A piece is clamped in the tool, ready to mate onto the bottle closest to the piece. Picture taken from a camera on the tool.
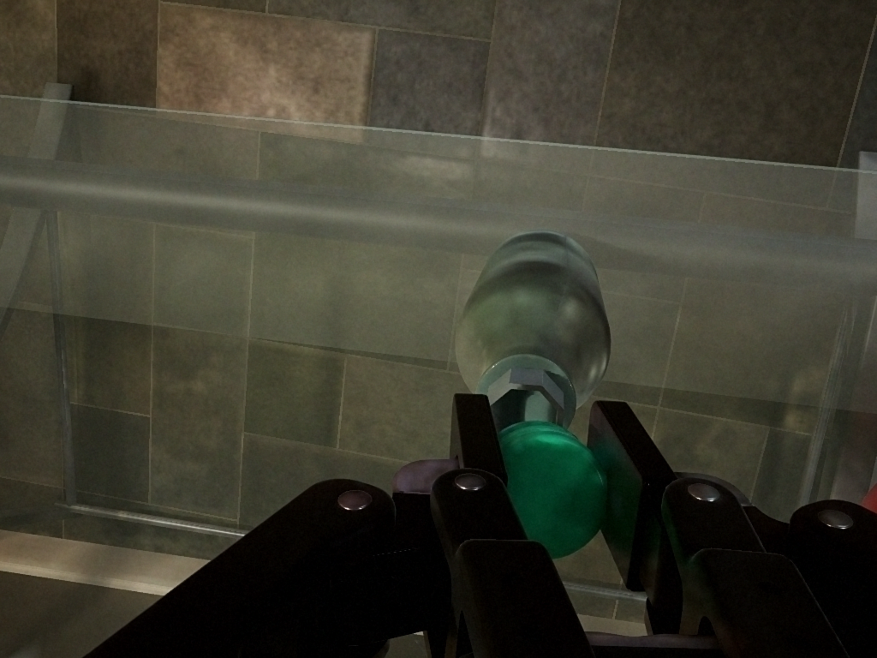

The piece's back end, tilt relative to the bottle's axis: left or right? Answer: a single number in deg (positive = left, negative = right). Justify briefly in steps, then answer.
Leading end at (532, 478)
10 mm back along its center line: (542, 491)
If it were straight, that would be at (531, 500)
The difference has a component of 10.3 px right
At about 5.01 px/mm, that's 10.3 / 5.01 = 2.1 mm
Its back end leans asin(2.1 / 10) = 12° that way, so its leading end points left
Answer: -12
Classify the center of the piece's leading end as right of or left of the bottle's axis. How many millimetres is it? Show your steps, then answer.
Leading end at (532, 478), bottle at (522, 422)
Gap along the axis ≈ 21.2 mm
Pushed straight on, it lands at (535, 439)
Its miss has a component of 14.5 px right
Scale that way ≈ 4.21 px/mm
Offset = 14.5 / 4.21 = 3.4 mm
Answer: Right, 3.4 mm
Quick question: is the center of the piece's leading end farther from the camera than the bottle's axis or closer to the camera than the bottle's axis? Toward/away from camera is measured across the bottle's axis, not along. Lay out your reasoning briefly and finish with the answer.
Leading end at (532, 478), bottle at (522, 422)
Gap along the axis ≈ 21.2 mm
Pushed straight on, it lands at (535, 439)
Its miss has a component of 16.0 px farther from the camera
Scale that way ≈ 3.89 px/mm
Offset = 16.0 / 3.89 = 4.1 mm
Answer: Farther
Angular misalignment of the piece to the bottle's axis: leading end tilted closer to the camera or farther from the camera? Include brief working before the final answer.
Leading end at (532, 478)
10 mm back along its center line: (542, 491)
If it were straight, that would be at (531, 500)
The difference has a component of 8.8 px closer to the camera
At about 4.51 px/mm, that's 8.8 / 4.51 = 2.0 mm
Its back end leans asin(2.0 / 10) = 12° that way, so its leading end points farther from the camera
Answer: Farther
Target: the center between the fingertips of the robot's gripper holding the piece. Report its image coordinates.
(536, 436)
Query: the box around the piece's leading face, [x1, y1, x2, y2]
[474, 419, 591, 536]
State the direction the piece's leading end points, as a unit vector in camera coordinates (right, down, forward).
[-0.07, -0.08, 0.99]
